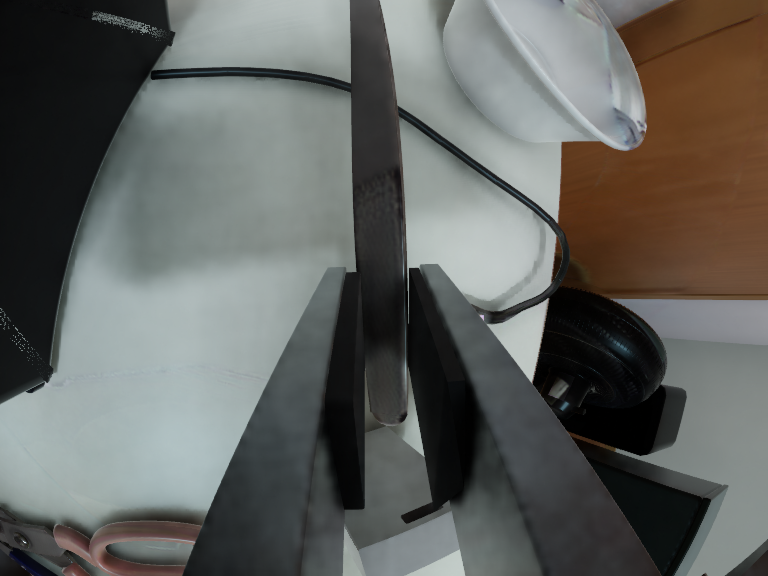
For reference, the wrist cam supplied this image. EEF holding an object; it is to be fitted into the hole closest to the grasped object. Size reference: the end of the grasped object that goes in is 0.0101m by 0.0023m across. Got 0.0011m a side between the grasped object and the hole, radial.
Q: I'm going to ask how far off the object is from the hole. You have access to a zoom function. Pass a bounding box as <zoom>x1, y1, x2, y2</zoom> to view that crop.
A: <zoom>260, 290, 540, 570</zoom>
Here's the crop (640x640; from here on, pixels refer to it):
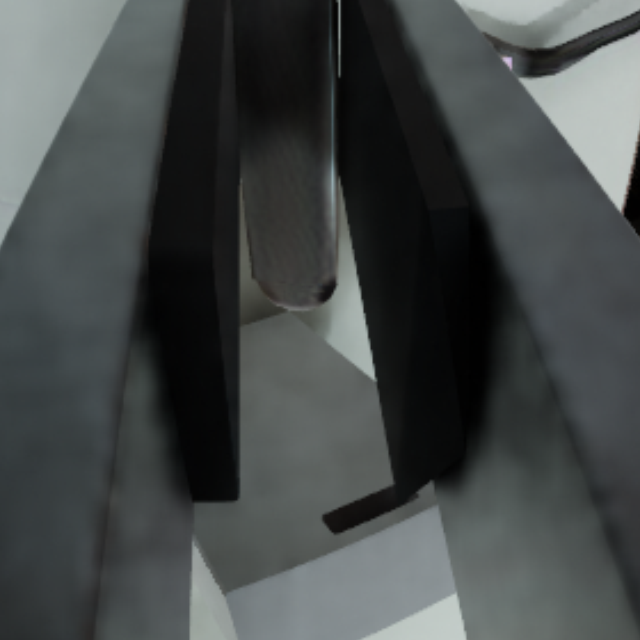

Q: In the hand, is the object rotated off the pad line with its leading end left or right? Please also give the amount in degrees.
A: Right, 2 degrees

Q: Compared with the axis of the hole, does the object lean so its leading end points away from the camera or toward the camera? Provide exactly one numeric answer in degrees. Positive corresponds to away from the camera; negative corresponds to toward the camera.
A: +9

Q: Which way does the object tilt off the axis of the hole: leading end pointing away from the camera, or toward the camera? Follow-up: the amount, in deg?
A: Away, 9 degrees

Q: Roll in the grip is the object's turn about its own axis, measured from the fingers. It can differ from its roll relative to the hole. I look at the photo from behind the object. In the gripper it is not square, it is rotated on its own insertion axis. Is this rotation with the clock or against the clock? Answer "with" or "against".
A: with

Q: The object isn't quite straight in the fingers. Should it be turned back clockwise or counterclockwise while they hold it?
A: It should be turned back counterclockwise, 14 degrees.

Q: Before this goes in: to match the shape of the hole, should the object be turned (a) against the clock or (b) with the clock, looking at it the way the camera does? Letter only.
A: a

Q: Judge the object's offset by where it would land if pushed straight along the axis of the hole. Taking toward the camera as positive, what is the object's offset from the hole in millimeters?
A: -3.0 mm

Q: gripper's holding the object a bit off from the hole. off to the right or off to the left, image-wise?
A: to the left

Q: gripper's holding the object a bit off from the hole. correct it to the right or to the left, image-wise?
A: to the right

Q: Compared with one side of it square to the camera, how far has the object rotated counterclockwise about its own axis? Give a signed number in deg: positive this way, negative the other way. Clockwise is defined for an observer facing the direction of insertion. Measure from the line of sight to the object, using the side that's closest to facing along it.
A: -13

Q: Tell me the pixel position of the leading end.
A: (298, 310)

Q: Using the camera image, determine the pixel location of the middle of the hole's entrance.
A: (370, 507)

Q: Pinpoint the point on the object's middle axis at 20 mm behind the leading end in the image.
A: (287, 151)

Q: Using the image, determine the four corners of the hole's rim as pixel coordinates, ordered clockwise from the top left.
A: (317, 516), (402, 479), (421, 496), (334, 535)

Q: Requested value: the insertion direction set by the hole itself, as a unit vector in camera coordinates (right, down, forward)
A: [0.15, 0.99, 0.05]

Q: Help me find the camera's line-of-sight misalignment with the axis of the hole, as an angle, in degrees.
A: 49 degrees

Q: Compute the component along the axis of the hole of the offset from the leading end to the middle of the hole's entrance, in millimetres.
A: 28.7 mm

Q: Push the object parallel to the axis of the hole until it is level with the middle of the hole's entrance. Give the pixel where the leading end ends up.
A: (329, 498)

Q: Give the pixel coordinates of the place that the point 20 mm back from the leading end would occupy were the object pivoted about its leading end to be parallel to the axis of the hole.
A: (271, 144)
